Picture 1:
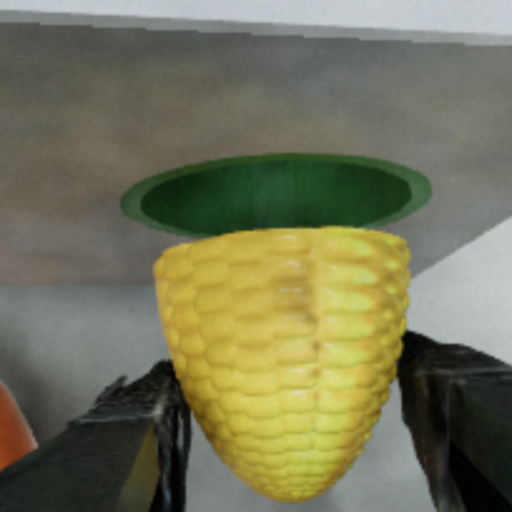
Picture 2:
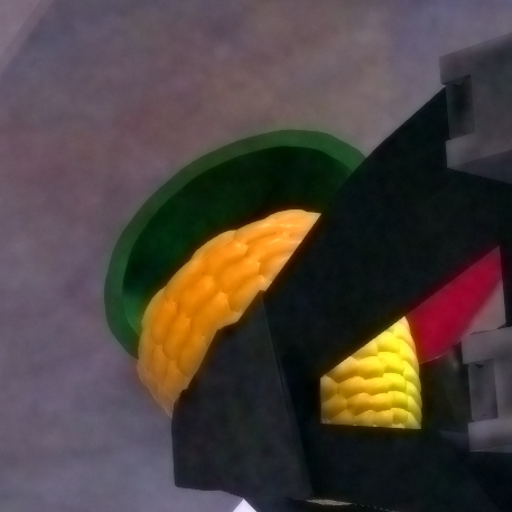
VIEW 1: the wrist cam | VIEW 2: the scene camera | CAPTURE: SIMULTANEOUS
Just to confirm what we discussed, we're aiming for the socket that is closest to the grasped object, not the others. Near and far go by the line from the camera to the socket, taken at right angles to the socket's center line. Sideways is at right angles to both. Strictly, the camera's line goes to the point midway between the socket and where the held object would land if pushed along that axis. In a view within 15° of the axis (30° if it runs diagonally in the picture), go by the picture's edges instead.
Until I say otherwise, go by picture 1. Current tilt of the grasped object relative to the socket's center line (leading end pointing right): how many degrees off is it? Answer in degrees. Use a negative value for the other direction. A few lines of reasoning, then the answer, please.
Leading end at (281, 257)
30 mm back along its center line: (291, 447)
If it were straight, that would be at (287, 447)
The difference has a component of 3.6 px right
At about 6.49 px/mm, that's 3.6 / 6.49 = 0.6 mm
Its rear end leans asin(0.6 / 30) = 1° that way, so its leading end points left
Answer: -1
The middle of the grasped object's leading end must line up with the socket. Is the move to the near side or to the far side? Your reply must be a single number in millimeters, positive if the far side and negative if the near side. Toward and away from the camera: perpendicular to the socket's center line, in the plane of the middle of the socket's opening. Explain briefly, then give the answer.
Picture 1: leading end at (281, 257), socket at (276, 204)
Picture 2: leading end at (253, 311), socket at (245, 254)
Let g be the gap along the axis, d the offset away from picture 1's camera, and s the offset to the right in picture 1
s ≈ 0.5 mm
In picture 1 it looks 8.5 mm out along the axis: 0.96 g + 0.28 d = 8.5
In picture 2 it looks -4.4 mm across the axis (right is positive): -0.86 d + 0.51 s = -4.4
Solving: g = 7.3 mm, d = 5.4 mm
Answer: -5.4
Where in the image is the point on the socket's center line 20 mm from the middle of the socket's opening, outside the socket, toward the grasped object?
(280, 332)
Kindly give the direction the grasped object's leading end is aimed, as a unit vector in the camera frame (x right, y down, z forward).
[-0.05, -0.98, 0.17]
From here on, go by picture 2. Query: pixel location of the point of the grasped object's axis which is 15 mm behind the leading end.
(302, 374)
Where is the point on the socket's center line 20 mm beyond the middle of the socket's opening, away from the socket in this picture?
(308, 336)
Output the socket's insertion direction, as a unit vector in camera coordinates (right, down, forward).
[-0.50, -0.67, 0.54]
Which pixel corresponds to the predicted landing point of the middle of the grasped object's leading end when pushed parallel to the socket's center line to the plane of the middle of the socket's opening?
(231, 282)
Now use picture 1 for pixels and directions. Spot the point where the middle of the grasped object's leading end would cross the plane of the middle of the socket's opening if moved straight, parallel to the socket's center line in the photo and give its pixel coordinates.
(279, 213)
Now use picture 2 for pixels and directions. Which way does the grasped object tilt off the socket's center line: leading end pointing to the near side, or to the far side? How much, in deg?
1° to the near side
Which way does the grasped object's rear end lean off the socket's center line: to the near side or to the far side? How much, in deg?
1° to the far side
